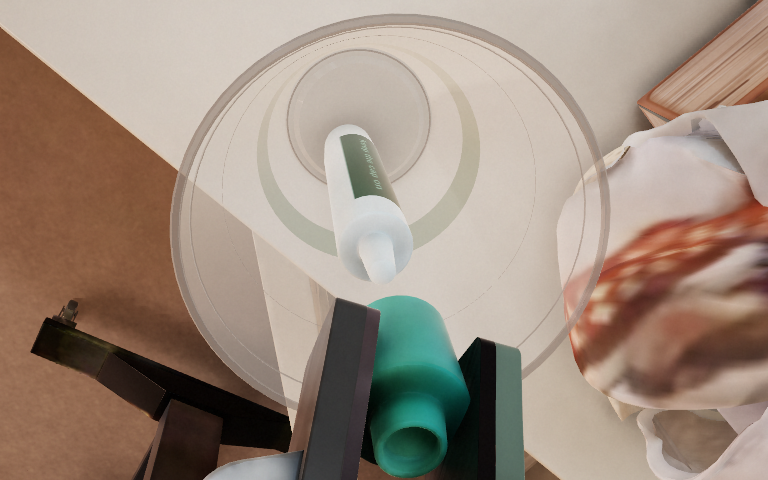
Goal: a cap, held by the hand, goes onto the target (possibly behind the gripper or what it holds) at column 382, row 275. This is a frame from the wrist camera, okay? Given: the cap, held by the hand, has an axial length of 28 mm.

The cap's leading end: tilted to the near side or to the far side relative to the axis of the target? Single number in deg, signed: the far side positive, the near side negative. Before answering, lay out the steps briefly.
If it were straight, the cap would be seen about 31° from end-on
It's seen about 34° from end-on
Its back end leans 34 - 31 = 3° to the far side, so its leading end points to the near side
Answer: -3

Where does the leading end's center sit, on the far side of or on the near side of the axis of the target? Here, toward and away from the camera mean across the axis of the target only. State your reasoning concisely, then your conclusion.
Leading end at (394, 339), target at (382, 275)
Gap along the axis ≈ 33.2 mm
Pushed straight on, it lands at (376, 260)
Its miss has a component of 15.7 px to the near side
Scale that way ≈ 4.27 px/mm
Offset = 15.7 / 4.27 = 3.7 mm
Answer: near side

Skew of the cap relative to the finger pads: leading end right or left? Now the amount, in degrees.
2° left

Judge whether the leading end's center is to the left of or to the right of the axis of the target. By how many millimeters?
0.6 mm left
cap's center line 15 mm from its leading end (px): (402, 394)
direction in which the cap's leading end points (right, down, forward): [-0.07, -0.44, 0.90]
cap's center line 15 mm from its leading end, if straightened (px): (405, 388)
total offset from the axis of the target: 3.7 mm
